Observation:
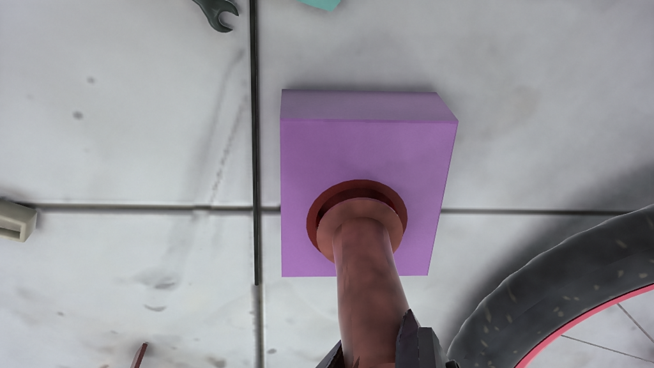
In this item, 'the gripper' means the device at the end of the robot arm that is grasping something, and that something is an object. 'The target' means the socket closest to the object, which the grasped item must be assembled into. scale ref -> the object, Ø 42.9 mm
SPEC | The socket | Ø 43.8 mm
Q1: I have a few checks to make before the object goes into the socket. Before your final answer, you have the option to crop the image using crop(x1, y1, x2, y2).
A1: crop(200, 60, 500, 360)
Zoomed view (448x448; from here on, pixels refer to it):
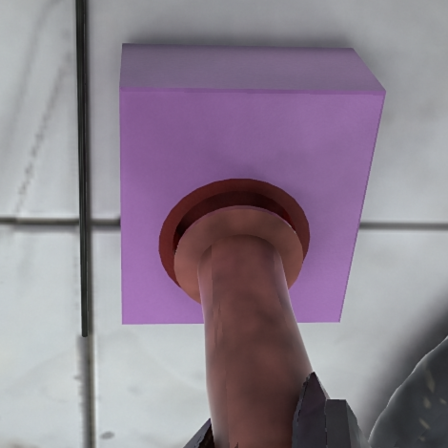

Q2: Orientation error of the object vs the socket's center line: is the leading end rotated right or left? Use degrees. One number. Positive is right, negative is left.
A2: 1

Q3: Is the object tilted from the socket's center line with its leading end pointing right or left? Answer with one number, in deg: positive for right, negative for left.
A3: 1

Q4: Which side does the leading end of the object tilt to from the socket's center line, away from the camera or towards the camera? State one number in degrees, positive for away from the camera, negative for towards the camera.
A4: -1
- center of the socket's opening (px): (234, 244)
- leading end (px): (237, 257)
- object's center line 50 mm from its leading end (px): (257, 370)
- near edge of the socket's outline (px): (224, 192)
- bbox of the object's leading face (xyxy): [174, 204, 299, 305]
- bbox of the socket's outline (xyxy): [172, 191, 296, 292]
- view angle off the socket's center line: 36 deg
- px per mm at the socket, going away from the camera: 2.3
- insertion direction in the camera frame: [-0.06, -0.51, 0.86]
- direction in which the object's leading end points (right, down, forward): [-0.05, -0.53, 0.85]
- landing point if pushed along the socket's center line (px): (233, 236)
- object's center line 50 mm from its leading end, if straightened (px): (259, 367)
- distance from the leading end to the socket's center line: 3.3 mm
